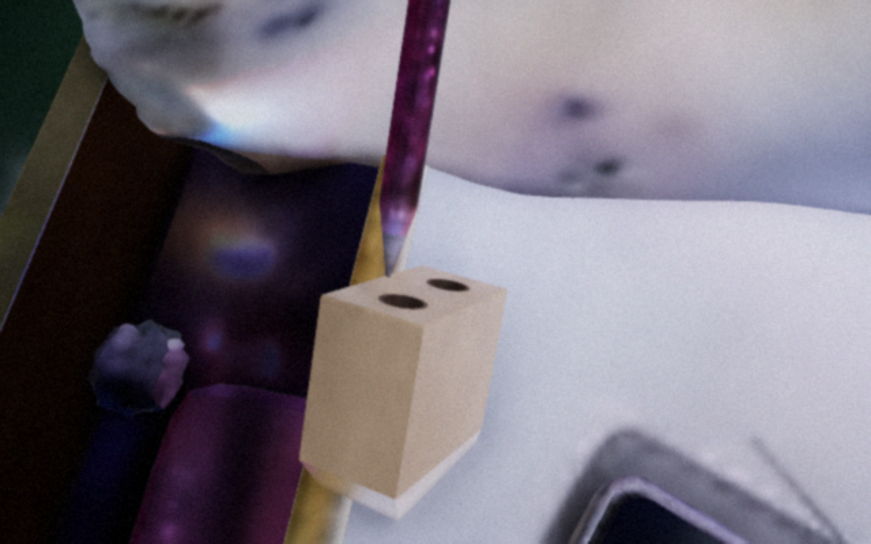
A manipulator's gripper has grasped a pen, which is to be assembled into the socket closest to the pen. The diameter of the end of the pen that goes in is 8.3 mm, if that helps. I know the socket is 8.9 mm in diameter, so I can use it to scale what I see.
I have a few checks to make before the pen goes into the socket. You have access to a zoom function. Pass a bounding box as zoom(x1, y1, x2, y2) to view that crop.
zoom(300, 170, 470, 340)
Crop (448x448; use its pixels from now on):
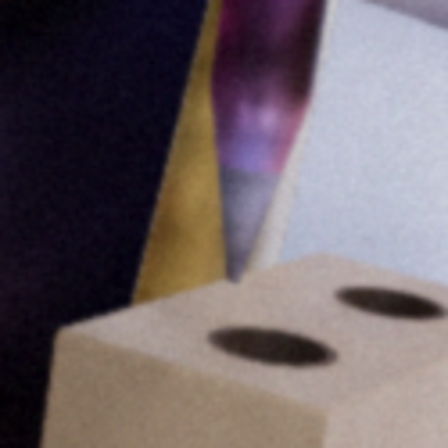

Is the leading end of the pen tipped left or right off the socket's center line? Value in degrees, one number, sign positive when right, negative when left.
0

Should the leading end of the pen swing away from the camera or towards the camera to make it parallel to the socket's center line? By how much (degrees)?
Away, 6°

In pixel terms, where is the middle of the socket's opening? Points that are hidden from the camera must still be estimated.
x=272, y=346

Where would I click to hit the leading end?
x=233, y=281

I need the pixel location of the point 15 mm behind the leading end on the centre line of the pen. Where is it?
x=261, y=91

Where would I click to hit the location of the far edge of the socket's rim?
x=274, y=331

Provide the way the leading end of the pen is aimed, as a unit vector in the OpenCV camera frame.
[-0.15, 0.98, 0.13]

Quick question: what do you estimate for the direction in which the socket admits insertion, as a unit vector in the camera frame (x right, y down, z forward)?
[-0.16, 0.96, 0.23]

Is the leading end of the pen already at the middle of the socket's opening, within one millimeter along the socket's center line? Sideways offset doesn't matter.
No

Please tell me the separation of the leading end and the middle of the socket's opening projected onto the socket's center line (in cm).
0.49 cm

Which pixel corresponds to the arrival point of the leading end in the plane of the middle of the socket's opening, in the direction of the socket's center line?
x=224, y=341

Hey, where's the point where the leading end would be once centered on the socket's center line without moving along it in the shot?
x=282, y=287

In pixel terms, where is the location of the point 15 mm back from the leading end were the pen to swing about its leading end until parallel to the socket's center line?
x=262, y=93

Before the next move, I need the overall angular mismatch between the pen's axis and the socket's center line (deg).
6°
